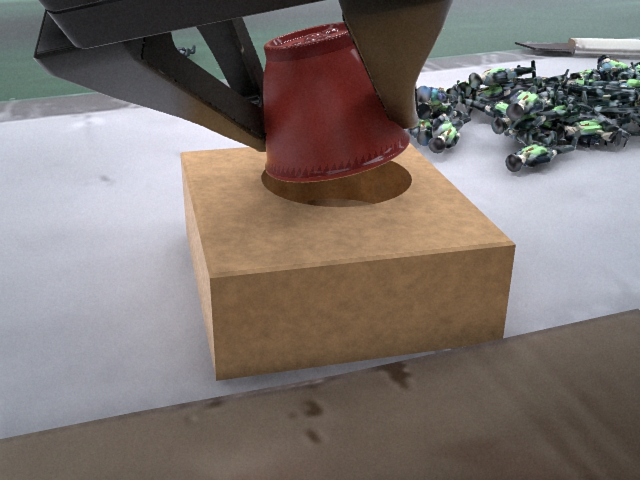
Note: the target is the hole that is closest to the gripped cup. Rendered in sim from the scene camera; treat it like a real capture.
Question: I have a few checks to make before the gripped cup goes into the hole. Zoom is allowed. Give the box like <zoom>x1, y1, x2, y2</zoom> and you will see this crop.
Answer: <zoom>210, 20, 500, 310</zoom>
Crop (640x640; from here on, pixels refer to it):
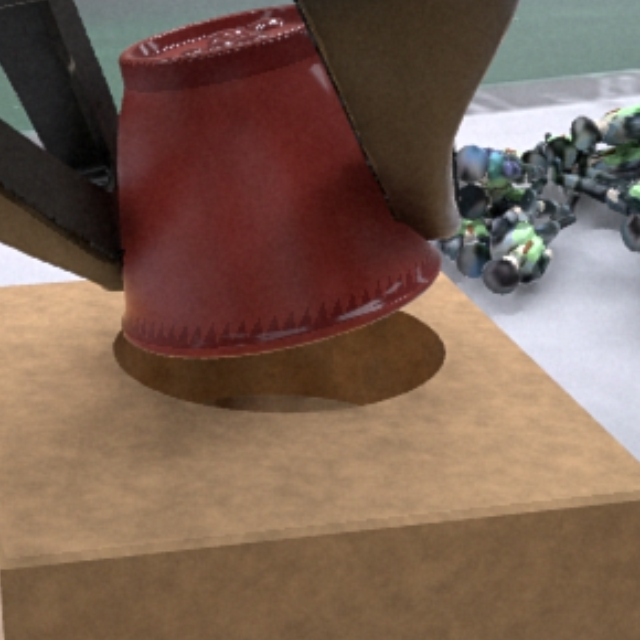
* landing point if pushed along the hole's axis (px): (280, 346)
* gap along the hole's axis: 6.4 mm
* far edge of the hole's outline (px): (280, 288)
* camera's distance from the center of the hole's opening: 20.7 cm
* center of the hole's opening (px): (279, 345)

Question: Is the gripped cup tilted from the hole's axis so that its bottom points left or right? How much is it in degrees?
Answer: right, 13 degrees

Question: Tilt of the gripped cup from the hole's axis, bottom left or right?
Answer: right
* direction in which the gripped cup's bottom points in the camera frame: [0.21, 0.89, 0.39]

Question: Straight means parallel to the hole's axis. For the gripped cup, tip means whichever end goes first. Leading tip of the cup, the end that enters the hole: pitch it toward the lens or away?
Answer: Away

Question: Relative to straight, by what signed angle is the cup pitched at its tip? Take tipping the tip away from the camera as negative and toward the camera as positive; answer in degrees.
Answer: +2°
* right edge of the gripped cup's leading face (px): (442, 265)

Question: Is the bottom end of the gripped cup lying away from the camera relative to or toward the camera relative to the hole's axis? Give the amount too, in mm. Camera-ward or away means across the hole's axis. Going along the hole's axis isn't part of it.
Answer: toward, 0.3 mm
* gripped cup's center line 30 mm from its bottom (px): (227, 46)

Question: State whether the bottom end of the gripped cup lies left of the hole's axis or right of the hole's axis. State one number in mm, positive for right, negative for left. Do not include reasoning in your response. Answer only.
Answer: 0.2
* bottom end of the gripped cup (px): (281, 296)
